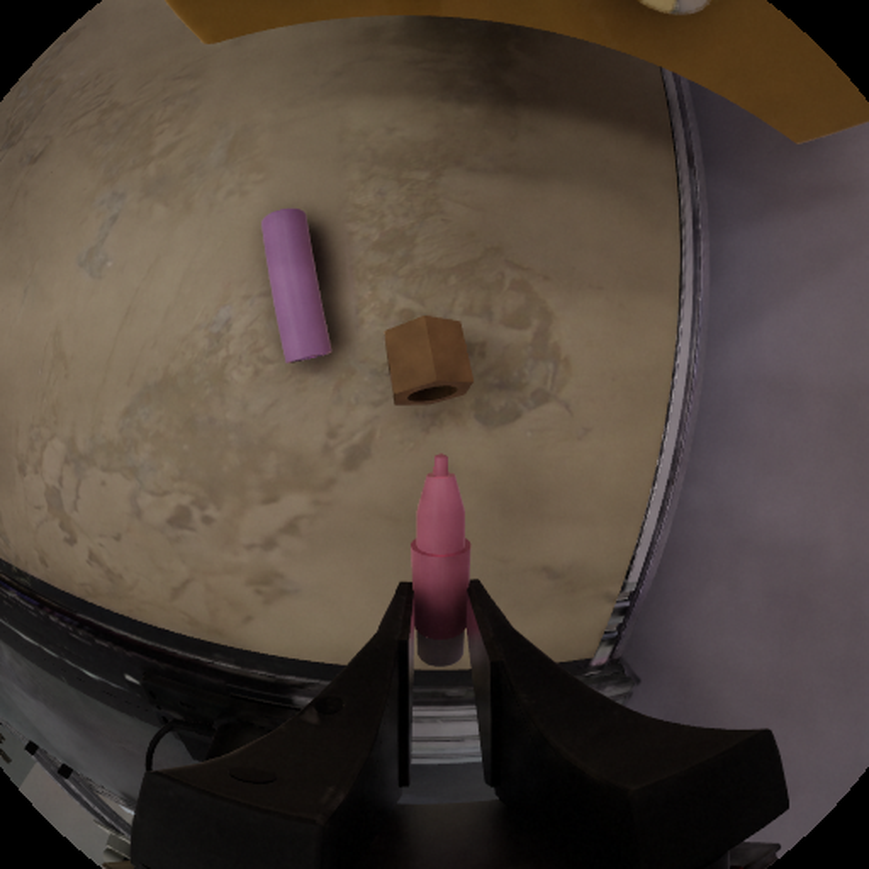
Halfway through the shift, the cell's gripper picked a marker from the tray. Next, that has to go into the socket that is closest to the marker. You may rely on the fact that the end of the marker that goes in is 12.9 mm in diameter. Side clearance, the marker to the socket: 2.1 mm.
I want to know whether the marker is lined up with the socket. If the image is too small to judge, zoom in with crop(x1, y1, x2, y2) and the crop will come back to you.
crop(290, 290, 610, 610)
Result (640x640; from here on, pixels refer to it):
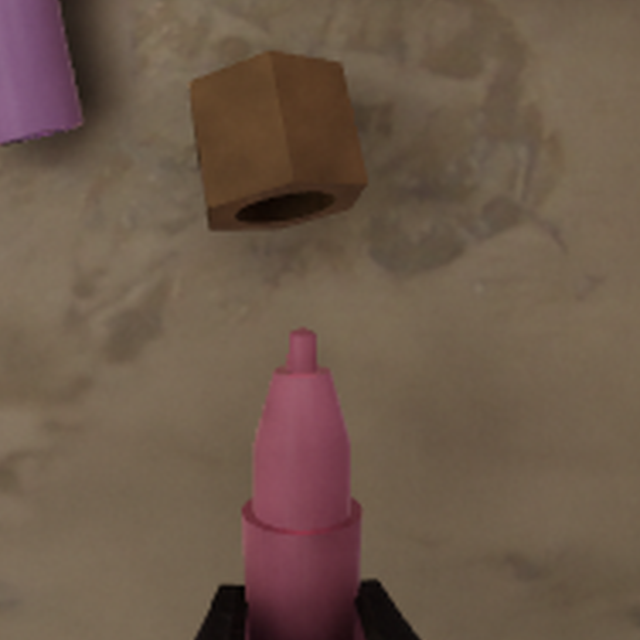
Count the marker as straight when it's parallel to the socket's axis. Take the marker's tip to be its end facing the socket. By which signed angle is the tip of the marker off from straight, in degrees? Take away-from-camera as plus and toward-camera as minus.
-15°
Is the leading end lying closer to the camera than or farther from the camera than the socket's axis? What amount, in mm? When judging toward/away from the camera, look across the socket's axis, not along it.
Unclear from this view: somewhere between 8.0 mm closer and 2.0 mm farther. A closer look or another angle would help.
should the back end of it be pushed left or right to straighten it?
right
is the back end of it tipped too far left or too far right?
left
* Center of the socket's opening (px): (285, 208)
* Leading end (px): (302, 327)
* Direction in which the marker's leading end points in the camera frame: [0.00, -0.99, -0.12]
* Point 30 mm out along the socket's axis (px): (318, 385)
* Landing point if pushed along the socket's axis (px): (279, 201)
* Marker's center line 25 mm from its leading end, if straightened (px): (330, 483)
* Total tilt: 18°
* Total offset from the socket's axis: 4.9 mm
